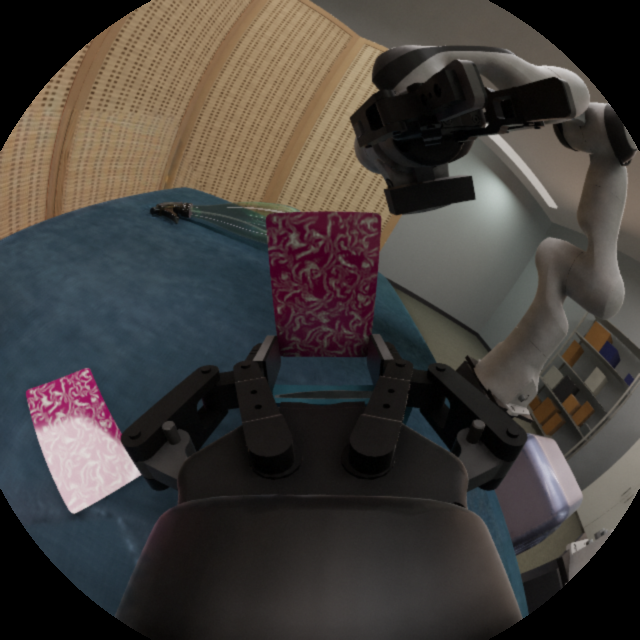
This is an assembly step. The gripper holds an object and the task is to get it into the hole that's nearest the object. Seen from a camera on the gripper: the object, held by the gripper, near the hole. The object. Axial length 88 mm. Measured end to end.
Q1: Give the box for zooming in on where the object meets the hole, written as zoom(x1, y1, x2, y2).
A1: zoom(180, 130, 490, 440)
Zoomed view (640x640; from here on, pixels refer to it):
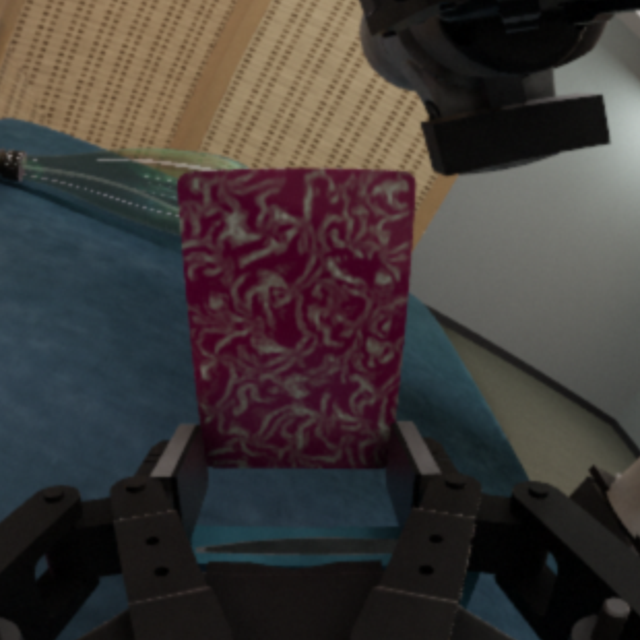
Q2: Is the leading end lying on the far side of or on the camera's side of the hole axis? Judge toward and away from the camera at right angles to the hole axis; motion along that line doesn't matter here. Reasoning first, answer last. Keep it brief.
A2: Leading end at (297, 468), hole at (321, 546)
Gap along the axis ≈ 2.2 mm
Pushed straight in, it lands at (297, 473)
Its miss has a component of 71.4 px away from the camera
Scale that way ≈ 2.39 px/mm
Offset = 71.4 / 2.39 = 29.9 mm
=> far side
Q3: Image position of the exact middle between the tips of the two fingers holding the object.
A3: (296, 457)
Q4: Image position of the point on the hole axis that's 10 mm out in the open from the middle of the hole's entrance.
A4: (322, 519)
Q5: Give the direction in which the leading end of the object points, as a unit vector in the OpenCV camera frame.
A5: [0.01, 0.86, 0.50]
